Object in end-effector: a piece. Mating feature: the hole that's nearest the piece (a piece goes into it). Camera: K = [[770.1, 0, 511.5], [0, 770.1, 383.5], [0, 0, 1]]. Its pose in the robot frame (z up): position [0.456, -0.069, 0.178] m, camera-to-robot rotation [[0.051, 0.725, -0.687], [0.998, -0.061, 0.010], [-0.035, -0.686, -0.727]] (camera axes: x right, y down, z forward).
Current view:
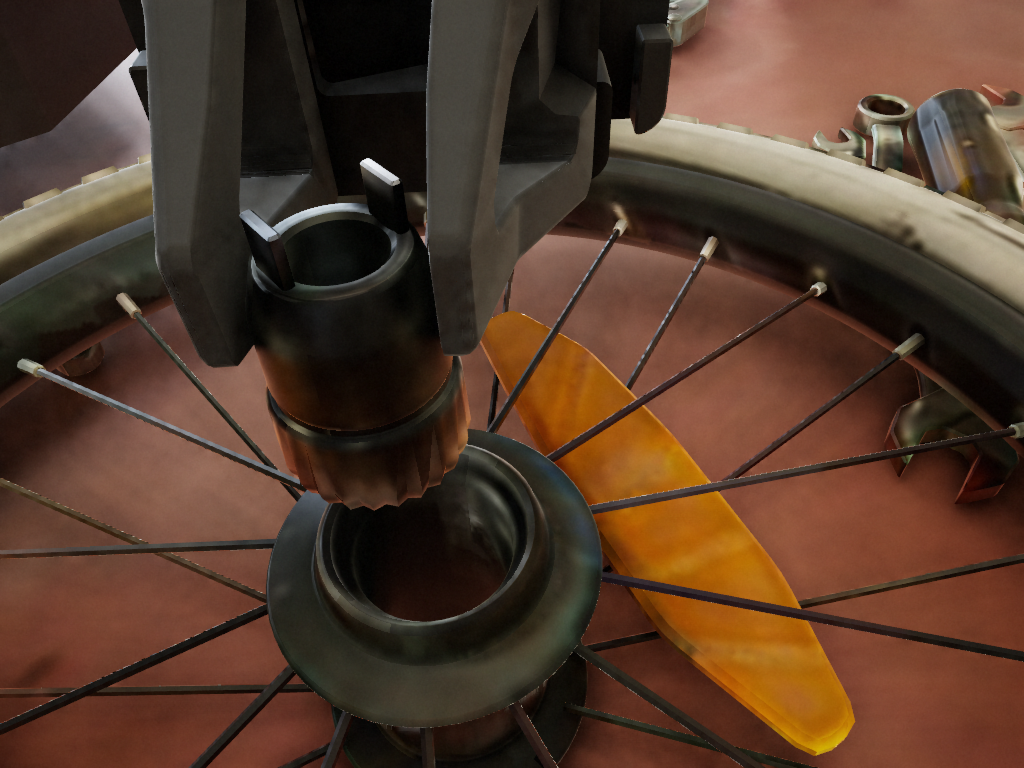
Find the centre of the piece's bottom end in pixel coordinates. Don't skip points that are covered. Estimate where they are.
x=380, y=442
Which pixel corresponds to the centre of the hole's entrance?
x=429, y=526
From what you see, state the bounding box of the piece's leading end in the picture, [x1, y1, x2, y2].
[292, 379, 468, 515]
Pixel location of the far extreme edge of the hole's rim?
x=410, y=450
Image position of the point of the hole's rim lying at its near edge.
x=451, y=617
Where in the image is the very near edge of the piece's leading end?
x=395, y=512
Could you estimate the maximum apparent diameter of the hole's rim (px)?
204 px
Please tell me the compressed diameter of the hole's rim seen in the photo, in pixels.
170 px
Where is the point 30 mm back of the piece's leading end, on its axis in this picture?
x=336, y=255
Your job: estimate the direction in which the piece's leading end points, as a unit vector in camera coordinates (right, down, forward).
[0.03, 0.69, 0.72]
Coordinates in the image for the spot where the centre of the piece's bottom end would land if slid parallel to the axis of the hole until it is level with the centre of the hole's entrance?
x=413, y=572
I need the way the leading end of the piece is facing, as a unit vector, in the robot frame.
[0.01, -0.01, -1.00]
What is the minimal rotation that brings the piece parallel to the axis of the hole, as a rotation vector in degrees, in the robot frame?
[1, 0, 0]
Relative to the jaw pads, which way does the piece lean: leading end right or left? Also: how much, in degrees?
left, 0.5 deg
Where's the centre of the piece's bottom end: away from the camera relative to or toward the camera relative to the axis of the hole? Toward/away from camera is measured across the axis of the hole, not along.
toward
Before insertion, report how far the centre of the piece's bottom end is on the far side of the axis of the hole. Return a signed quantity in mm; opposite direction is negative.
-7.9
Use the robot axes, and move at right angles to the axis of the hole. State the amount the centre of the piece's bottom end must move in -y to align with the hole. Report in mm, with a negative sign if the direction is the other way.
-2.3
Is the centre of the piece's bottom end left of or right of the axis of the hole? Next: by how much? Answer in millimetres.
left, 4.2 mm
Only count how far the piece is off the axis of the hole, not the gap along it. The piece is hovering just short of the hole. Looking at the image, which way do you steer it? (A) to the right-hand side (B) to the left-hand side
A
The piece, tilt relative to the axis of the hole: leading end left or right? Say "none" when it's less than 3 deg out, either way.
none
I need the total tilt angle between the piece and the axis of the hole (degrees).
0.7 deg
